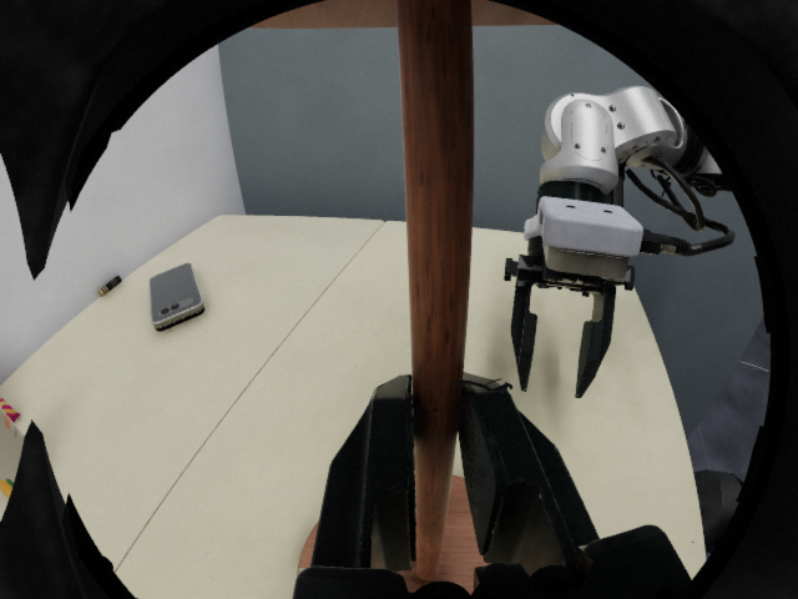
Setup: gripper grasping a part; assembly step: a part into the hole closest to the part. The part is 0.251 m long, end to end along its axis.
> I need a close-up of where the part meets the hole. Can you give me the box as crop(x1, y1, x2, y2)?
crop(360, 469, 490, 599)
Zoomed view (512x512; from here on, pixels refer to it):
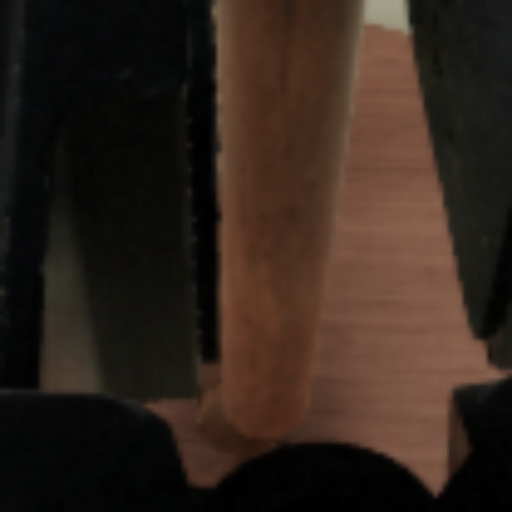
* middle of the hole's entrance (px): (241,415)
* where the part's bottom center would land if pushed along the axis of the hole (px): (266,406)
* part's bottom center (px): (266,403)
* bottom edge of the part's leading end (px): (268,440)
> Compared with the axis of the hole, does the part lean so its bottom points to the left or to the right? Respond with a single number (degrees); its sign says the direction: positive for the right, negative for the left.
0
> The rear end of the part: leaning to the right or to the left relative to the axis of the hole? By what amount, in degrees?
0 degrees
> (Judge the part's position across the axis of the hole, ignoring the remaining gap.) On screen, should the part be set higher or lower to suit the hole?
lower
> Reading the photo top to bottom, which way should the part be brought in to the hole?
Toward the bottom
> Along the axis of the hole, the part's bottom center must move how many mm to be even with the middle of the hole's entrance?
Hard to tell when looking along the axis: about 0 to 8 mm. A side view would settle it.
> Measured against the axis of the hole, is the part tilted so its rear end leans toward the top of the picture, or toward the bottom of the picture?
up
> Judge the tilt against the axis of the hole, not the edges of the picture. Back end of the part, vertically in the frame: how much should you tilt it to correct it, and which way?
3°, down
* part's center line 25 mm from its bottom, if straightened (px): (270,361)
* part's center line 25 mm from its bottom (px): (270,353)
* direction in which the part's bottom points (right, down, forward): [0.05, 0.85, 0.52]
